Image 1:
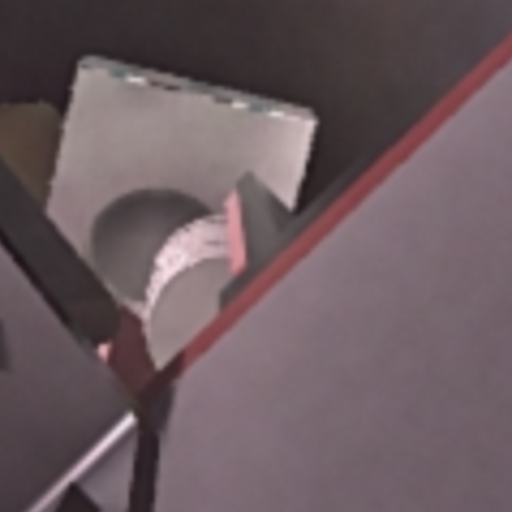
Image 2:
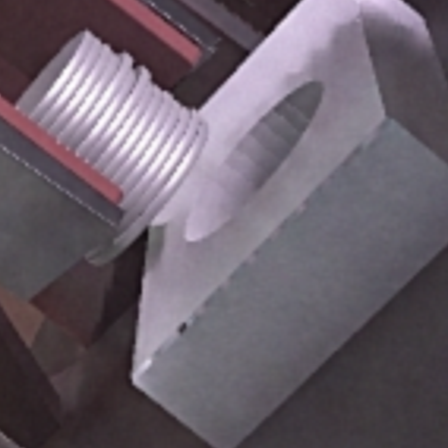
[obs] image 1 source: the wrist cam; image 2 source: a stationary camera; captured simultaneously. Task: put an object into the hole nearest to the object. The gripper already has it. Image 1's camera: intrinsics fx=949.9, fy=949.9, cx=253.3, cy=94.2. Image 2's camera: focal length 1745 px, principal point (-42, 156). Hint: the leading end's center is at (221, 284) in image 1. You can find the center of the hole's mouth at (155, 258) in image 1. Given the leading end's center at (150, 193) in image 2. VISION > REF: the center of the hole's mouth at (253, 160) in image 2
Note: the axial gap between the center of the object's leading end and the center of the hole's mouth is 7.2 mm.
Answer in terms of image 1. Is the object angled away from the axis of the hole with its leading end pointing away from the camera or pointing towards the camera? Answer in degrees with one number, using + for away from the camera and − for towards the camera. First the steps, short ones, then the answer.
If it were straight, the object would be seen about 19° from end-on
It's seen about 20° from end-on
Its rear end leans 20 - 19 = 1° away from the camera, so its leading end points towards the camera
So: -1

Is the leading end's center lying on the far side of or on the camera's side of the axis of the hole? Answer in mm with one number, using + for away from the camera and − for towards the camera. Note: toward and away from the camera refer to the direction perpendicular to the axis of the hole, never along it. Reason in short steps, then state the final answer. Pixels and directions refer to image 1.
Image 1: leading end at (221, 284), hole at (155, 258)
Image 2: leading end at (150, 193), hole at (253, 160)
Let g be the gap along the axis, d the offset away from image 1's camera, and s the offset to the right in image 1
s ≈ 12.6 mm
In image 1 it looks 1.7 mm out along the axis: 0.31 g + 0.94 d - 0.11 s = 1.7
In image 2 it looks 7.6 mm out along the axis: 0.97 g + 0.23 d + 0.03 s = 7.6
Solving: g = 7.2 mm, d = 0.9 mm
So: 0.9

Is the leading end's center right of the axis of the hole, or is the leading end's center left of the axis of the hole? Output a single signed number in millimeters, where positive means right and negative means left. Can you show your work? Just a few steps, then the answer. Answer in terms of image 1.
Leading end at (221, 284), hole at (155, 258)
Gap along the axis ≈ 7.2 mm
Pushed straight in, it lands at (221, 271)
Its miss has a component of 67.0 px right
Scale that way ≈ 5.32 px/mm
Offset = 67.0 / 5.32 = 12.6 mm
So: 12.6

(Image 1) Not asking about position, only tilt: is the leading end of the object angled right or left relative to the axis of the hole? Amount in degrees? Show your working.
Leading end at (221, 284)
10 mm back along its center line: (221, 304)
If it were straight, that would be at (220, 303)
The difference has a component of 1.2 px right
At about 5.85 px/mm, that's 1.2 / 5.85 = 0.2 mm
Its rear end leans asin(0.2 / 10) = 1° that way, so its leading end points left
So: Left, 1°
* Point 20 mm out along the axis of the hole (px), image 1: (146, 295)
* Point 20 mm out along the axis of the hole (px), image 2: (139, 67)
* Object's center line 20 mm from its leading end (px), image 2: (36, 104)
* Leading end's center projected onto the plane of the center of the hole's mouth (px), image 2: (190, 225)

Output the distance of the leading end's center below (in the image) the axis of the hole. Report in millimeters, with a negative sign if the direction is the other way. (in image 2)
12.3

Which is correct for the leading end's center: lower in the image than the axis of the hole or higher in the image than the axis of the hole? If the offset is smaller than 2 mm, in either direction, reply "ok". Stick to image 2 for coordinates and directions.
Lower
